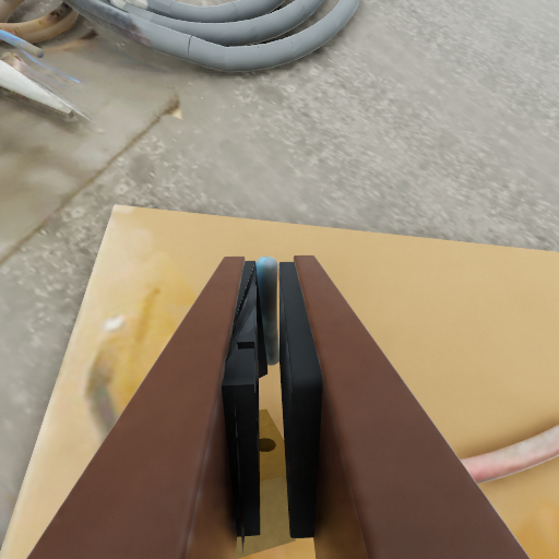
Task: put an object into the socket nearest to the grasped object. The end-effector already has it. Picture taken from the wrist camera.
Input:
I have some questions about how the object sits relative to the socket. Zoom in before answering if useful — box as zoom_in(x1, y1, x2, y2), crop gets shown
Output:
zoom_in(60, 170, 380, 490)
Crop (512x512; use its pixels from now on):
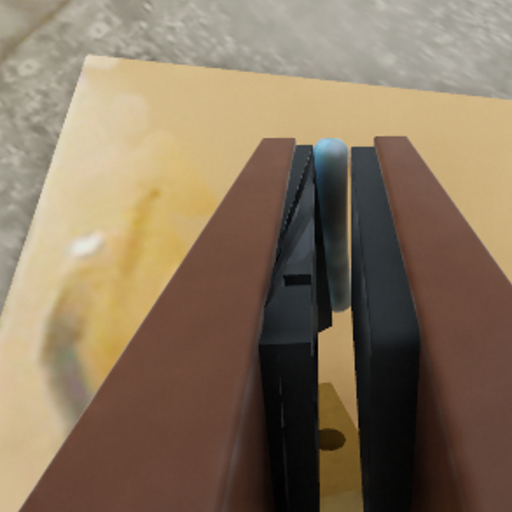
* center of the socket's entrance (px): (328, 439)
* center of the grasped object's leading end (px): (338, 306)
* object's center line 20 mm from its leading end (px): (333, 204)
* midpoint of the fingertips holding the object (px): (336, 233)
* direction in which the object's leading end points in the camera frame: [0.02, 0.85, 0.53]
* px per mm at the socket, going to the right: 5.8
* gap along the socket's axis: 25 mm
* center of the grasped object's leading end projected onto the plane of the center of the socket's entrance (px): (327, 446)
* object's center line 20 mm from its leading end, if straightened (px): (348, 184)
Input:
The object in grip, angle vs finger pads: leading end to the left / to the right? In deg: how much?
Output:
1° right
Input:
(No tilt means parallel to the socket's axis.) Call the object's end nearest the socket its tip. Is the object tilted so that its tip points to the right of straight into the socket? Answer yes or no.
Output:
yes
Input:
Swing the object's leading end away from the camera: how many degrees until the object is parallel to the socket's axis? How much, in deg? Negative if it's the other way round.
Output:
-22
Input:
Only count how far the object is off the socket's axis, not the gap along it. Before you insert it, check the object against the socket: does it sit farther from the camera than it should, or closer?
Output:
Closer
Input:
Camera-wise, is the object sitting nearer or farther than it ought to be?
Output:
nearer
